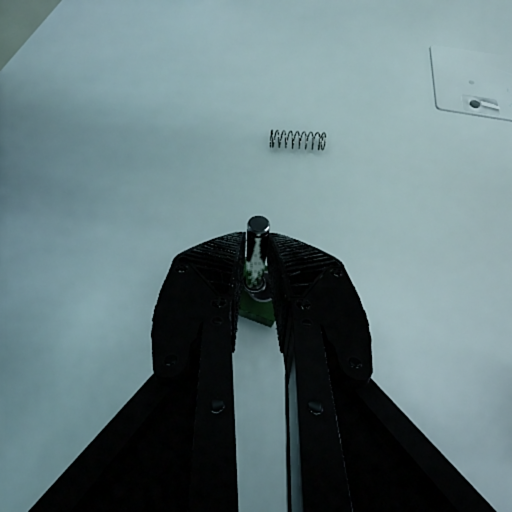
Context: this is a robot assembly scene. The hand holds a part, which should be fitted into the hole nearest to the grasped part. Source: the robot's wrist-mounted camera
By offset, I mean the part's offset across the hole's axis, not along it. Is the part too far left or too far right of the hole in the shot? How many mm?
Left, 5.8 mm
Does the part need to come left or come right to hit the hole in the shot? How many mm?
Right, 5.8 mm
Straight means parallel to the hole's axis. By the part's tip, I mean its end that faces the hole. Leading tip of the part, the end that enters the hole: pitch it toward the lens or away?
Away
